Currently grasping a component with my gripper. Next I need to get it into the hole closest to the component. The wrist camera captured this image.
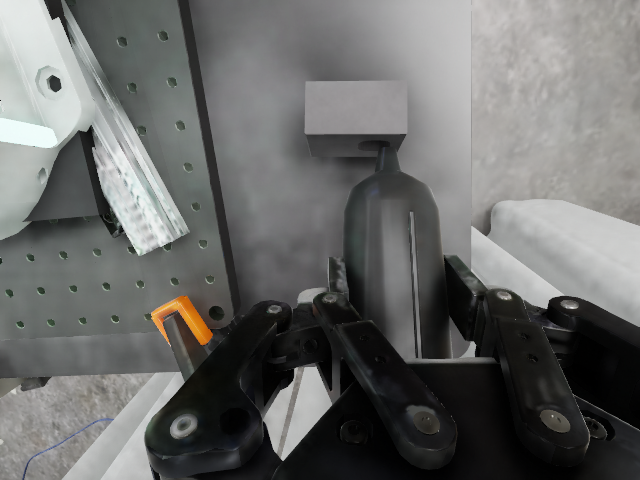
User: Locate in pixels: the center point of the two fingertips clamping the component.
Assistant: x=389, y=273
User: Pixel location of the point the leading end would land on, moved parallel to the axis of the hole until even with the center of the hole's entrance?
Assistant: x=386, y=144
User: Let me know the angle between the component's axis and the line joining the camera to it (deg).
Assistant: 59°
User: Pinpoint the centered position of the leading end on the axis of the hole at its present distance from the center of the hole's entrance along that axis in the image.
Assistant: x=373, y=153
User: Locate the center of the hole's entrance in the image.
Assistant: x=374, y=146
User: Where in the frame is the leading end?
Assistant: x=386, y=151
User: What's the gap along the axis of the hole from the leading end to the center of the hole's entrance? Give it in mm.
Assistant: 4.0 mm
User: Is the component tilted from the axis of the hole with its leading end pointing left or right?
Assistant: Left
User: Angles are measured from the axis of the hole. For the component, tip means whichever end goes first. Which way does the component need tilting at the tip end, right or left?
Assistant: Right
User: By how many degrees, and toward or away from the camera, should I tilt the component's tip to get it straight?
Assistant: 13 degrees, toward the camera.
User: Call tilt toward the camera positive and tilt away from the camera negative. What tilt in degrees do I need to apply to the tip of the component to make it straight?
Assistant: +13°
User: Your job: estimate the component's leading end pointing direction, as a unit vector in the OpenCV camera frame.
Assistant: [0.03, -0.96, 0.29]
